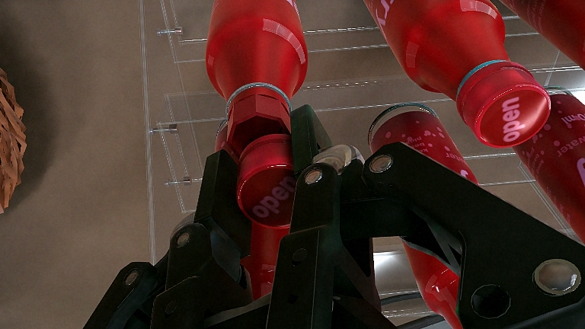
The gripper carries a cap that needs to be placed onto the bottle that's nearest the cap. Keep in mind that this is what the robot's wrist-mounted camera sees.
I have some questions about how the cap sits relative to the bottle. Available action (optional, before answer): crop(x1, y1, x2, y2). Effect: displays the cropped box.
crop(200, 70, 370, 240)
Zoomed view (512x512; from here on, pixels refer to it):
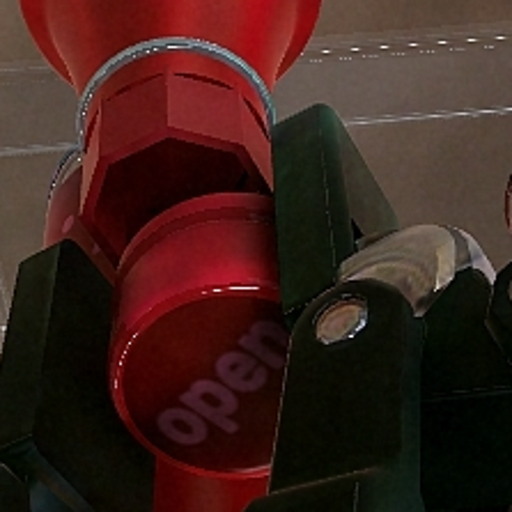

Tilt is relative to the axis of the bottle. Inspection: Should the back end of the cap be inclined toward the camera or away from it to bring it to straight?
The back end should be inclined 5.6° away from the camera.

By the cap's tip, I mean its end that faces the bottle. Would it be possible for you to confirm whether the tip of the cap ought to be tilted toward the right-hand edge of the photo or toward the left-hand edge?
It ought to be tilted toward the left-hand edge.

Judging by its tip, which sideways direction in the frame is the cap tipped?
Right

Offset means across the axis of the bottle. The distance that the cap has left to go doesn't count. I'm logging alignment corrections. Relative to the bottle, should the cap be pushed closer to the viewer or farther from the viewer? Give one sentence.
It should be pushed closer to the viewer.

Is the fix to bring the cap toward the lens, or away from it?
Toward the lens, 7 mm.
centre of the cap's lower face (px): (235, 298)
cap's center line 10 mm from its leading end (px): (234, 347)
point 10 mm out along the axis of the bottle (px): (179, 260)
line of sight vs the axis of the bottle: 35.5°
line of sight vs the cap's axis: 33.9°
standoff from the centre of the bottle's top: 9 mm
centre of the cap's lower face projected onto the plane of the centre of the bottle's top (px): (232, 253)
